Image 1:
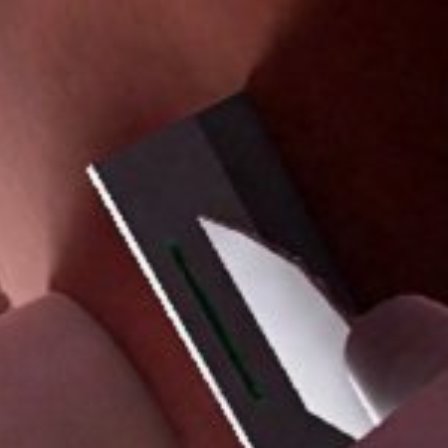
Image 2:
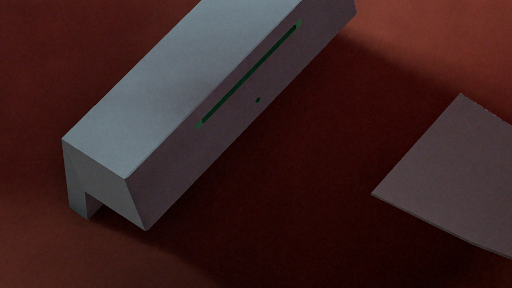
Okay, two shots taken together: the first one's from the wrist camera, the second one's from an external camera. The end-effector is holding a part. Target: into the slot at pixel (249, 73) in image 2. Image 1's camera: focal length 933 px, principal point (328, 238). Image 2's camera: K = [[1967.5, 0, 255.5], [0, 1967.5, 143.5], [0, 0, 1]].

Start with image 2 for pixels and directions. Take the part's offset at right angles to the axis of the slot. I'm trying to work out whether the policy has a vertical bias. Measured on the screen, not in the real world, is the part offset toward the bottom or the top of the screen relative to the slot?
Top
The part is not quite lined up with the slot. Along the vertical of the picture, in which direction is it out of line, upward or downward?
Upward
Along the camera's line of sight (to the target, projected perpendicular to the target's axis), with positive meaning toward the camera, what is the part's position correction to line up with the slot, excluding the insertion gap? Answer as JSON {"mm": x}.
{"mm": 6}
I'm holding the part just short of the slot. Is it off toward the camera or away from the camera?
It's off away from the camera.
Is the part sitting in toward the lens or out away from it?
out
